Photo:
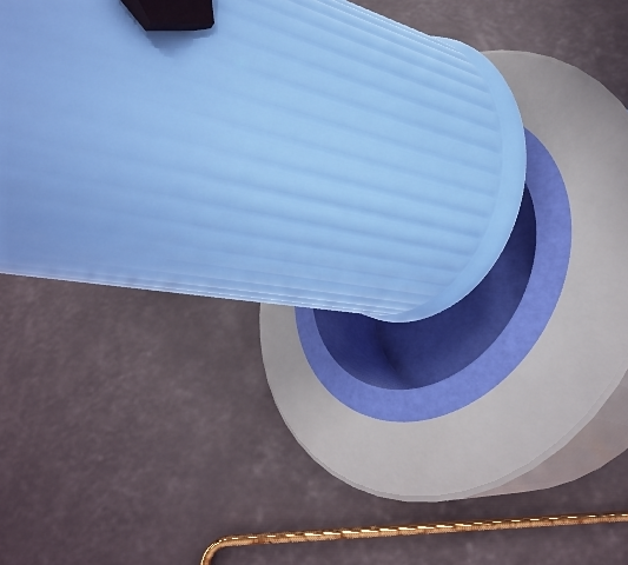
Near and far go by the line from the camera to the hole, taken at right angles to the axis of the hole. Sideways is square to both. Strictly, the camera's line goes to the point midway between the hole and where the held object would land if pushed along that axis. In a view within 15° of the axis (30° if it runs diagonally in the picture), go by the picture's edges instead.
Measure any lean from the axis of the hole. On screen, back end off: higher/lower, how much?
Lower, 15°

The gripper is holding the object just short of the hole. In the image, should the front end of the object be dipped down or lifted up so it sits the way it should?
down

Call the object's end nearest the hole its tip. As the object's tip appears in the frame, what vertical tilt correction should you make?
Tip tilted down

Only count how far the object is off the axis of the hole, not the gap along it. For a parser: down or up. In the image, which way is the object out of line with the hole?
up

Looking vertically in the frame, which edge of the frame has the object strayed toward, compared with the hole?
The top edge

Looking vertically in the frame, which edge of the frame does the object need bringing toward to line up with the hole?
The bottom edge
